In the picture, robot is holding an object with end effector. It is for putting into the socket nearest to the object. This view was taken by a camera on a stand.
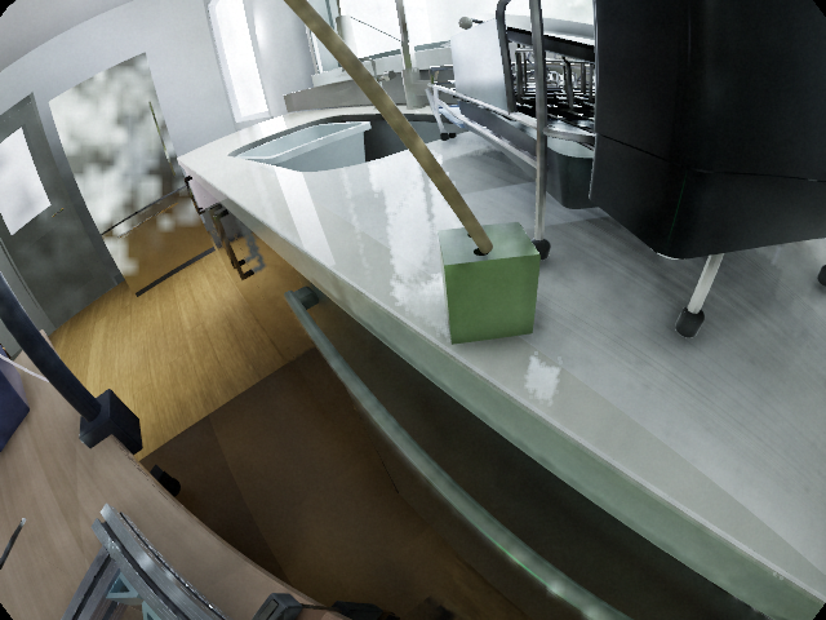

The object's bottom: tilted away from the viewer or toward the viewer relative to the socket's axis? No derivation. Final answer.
Away
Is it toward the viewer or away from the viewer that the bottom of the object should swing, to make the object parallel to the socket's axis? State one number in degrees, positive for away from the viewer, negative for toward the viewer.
-5
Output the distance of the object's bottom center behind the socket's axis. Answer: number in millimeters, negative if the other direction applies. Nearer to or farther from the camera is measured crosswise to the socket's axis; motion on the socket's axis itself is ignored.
-2
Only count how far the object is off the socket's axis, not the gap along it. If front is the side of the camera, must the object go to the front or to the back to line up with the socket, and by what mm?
To the back, 2 mm.
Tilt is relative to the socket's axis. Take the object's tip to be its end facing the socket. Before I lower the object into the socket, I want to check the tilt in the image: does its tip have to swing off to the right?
No
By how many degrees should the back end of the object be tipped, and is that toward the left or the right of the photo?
26°, toward the right.
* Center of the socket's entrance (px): [481, 251]
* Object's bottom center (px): [488, 250]
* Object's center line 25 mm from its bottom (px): [456, 201]
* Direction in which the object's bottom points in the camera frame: [0.57, 0.63, 0.53]
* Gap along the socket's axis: 2 mm
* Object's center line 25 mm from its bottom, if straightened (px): [486, 191]
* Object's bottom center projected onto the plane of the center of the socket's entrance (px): [488, 254]
